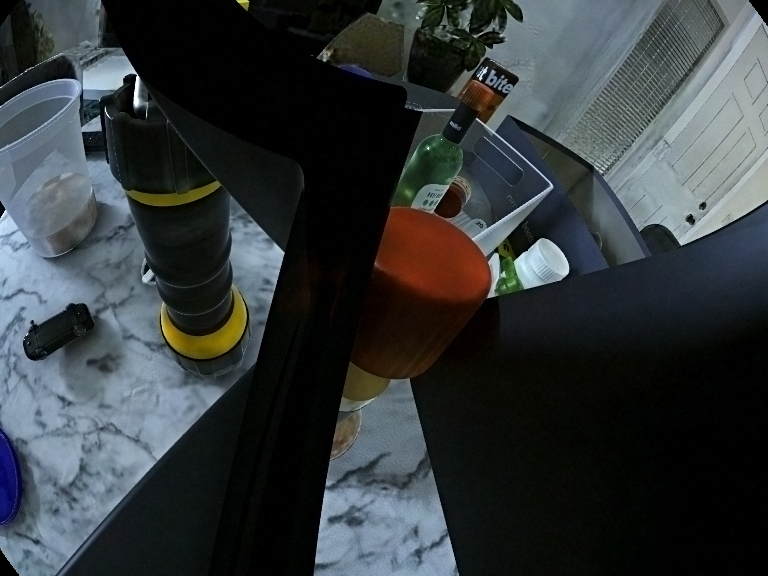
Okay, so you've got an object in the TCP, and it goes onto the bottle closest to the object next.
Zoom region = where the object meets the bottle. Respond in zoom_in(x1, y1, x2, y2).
zoom_in(260, 190, 530, 460)
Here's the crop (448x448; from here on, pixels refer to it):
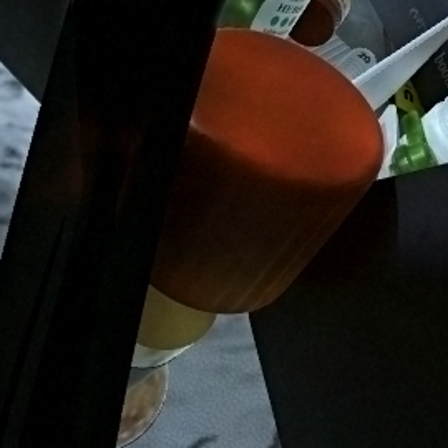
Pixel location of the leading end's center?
(209, 228)
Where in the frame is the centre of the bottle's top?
(161, 289)
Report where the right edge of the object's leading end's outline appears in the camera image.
(295, 242)
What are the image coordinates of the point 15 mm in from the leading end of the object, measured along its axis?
(258, 144)
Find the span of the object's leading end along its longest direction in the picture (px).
192
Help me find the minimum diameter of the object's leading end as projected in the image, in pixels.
145
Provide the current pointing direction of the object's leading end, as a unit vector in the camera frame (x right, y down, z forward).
[-0.33, 0.67, 0.67]
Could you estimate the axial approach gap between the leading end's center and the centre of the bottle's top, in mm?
25.3
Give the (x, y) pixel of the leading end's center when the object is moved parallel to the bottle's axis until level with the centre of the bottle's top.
(153, 294)
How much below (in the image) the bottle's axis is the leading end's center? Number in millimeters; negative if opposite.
1.1
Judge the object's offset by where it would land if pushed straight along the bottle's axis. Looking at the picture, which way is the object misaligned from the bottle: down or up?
Down
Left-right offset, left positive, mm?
1.3 mm
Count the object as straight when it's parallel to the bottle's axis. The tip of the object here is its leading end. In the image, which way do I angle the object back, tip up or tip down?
Tip up
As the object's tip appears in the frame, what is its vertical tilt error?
Tip tilted down
